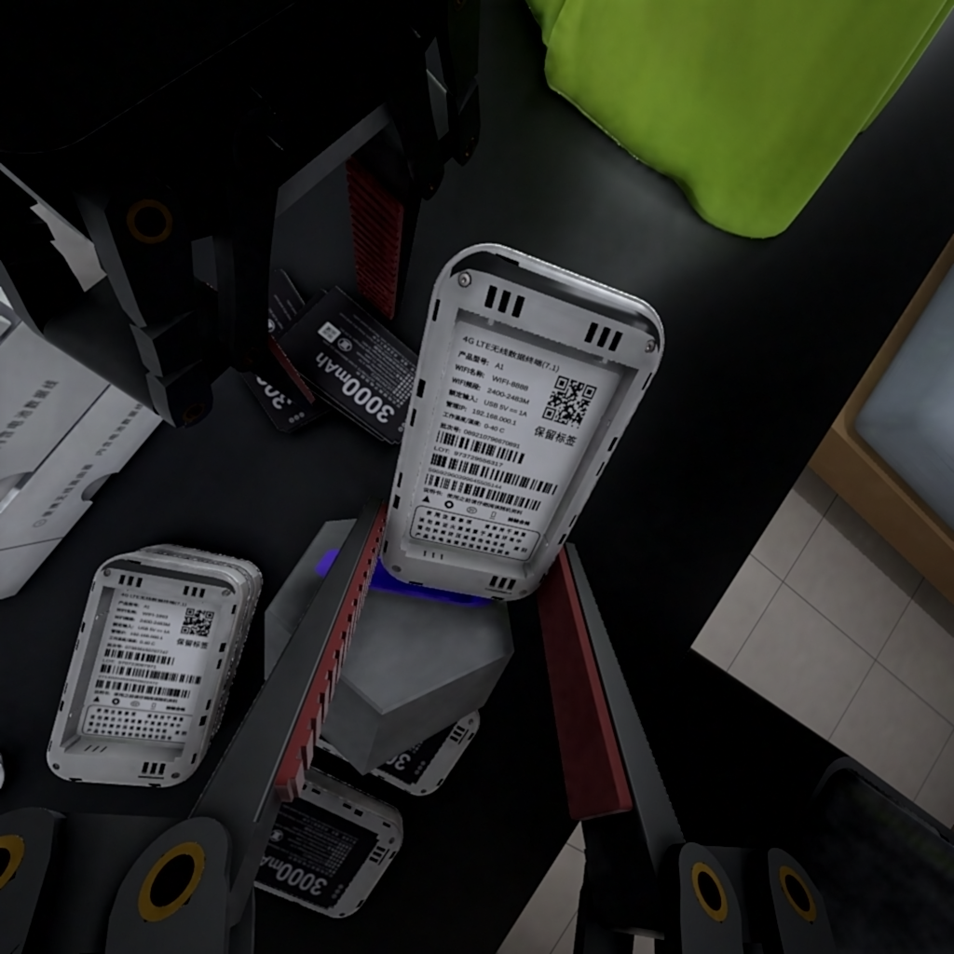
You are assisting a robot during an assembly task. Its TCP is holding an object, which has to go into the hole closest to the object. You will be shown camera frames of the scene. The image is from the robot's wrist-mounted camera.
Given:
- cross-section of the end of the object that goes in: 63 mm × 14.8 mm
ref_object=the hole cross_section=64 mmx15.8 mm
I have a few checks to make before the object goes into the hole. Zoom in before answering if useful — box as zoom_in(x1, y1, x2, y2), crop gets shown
zoom_in(180, 210, 740, 770)
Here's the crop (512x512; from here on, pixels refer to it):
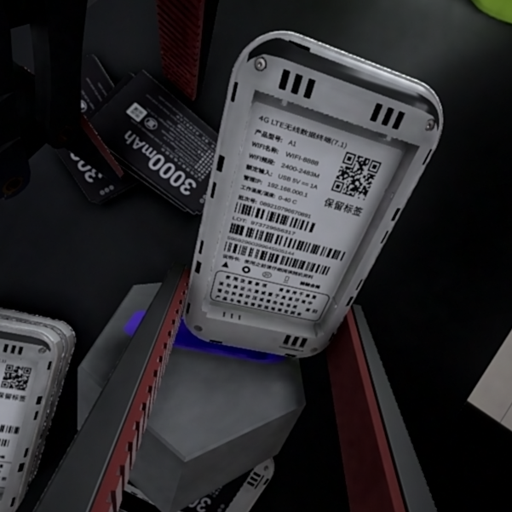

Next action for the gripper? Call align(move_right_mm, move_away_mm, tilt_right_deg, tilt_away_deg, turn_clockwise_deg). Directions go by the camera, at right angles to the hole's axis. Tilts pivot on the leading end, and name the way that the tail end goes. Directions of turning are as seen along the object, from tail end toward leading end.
align(-19.0, 4.0, 0, 0, 0)

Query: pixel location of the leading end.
[252, 342]

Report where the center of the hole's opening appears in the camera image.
[210, 336]

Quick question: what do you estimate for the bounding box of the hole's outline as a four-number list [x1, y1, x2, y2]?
[136, 314, 276, 359]

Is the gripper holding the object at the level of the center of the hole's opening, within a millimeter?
no

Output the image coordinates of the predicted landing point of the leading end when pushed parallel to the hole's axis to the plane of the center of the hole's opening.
[247, 355]
